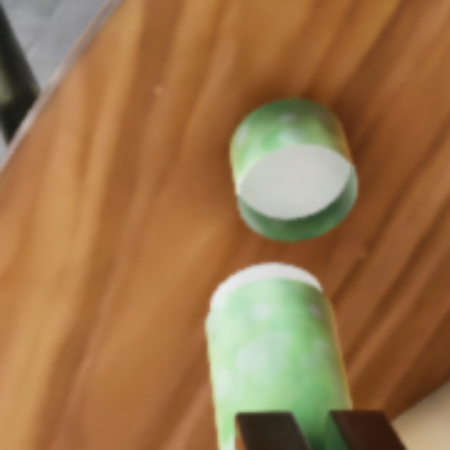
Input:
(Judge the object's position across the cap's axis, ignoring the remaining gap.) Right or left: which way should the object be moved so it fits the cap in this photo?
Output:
right
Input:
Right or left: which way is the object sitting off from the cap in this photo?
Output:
left
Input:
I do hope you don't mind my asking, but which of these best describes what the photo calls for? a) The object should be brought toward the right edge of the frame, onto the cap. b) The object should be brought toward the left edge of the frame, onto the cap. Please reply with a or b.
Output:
a
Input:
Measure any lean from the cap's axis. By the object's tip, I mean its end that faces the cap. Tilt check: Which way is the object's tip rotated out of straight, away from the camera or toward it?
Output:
The tip is rotated 8° toward the camera.
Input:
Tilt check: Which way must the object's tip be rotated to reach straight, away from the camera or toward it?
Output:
The tip must be rotated 8° away from the camera.
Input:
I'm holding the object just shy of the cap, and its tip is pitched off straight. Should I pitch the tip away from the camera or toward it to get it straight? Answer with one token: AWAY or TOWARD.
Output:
AWAY
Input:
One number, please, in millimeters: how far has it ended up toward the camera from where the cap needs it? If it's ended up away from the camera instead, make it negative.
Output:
-4 mm
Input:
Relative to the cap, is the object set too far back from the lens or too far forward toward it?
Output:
Too far back from the lens, 4 mm.
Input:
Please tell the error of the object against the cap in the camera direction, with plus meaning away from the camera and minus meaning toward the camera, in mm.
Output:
+4 mm
